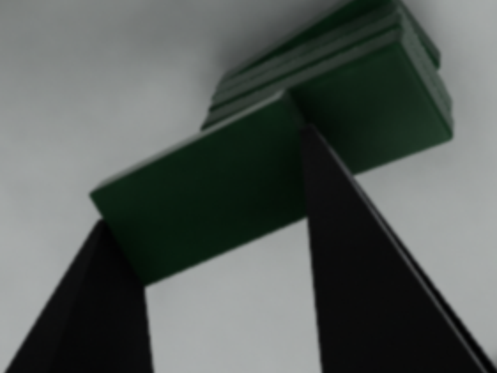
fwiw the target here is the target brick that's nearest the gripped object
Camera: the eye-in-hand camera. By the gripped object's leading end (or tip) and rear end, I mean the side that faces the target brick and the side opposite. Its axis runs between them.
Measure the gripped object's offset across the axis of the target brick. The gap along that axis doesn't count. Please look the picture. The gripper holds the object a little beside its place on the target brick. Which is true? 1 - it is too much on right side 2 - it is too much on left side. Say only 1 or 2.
2
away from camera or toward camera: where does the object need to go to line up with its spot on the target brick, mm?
toward camera, 14 mm
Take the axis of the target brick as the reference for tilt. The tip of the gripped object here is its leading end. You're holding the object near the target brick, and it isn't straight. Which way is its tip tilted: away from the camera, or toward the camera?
away
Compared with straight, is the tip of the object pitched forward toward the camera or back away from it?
The tip is pitched back away from the camera.
